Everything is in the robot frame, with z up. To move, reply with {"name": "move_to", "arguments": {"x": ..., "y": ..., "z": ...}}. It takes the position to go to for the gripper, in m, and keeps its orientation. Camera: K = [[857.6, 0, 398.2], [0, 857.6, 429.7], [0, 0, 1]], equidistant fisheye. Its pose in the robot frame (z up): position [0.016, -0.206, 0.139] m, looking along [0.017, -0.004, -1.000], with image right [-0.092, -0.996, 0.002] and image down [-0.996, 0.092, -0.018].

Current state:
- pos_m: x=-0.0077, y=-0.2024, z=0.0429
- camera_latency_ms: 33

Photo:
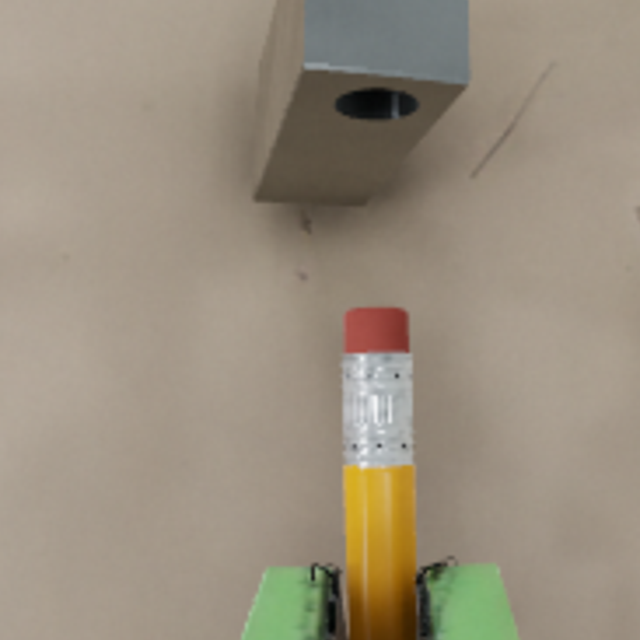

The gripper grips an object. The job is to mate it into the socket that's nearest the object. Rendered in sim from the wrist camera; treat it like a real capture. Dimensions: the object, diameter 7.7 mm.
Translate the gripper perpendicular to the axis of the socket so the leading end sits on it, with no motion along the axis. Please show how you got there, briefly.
Now at x=-0.0077, y=-0.2024, z=0.0429
Move by x=0.0000, y=0.0001, z=-0.0031
x: -0.0077 + 0.0000 = -0.0077
y: -0.2024 + 0.0001 = -0.2023
z: 0.0429 - 0.0031 = 0.0398
Answer: {"name": "move_to", "arguments": {"x": -0.0077, "y": -0.2023, "z": 0.0398}}

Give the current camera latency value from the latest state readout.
33 ms
